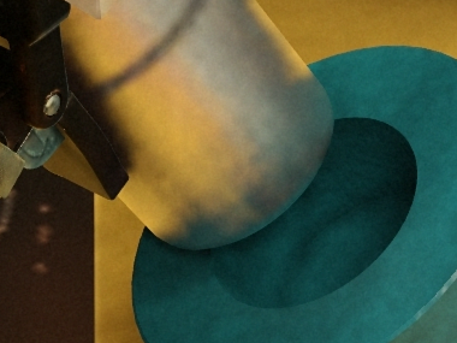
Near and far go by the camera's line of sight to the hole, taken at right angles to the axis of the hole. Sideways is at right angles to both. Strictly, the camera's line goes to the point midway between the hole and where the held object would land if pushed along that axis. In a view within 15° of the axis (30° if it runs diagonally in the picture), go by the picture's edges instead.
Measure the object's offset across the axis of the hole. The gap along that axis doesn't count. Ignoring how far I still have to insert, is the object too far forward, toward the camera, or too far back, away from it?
It's too far back.
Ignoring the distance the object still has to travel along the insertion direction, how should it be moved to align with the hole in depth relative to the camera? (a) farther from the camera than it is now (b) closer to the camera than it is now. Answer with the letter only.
b
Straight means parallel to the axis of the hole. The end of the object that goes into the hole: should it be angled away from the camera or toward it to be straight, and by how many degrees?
Away from the camera, 5.3°
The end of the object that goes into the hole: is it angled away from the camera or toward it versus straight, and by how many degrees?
Toward the camera, 5.3°
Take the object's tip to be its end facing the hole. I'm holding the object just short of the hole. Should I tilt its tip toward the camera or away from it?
Away from the camera.
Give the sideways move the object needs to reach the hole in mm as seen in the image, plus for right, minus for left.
+5.6 mm
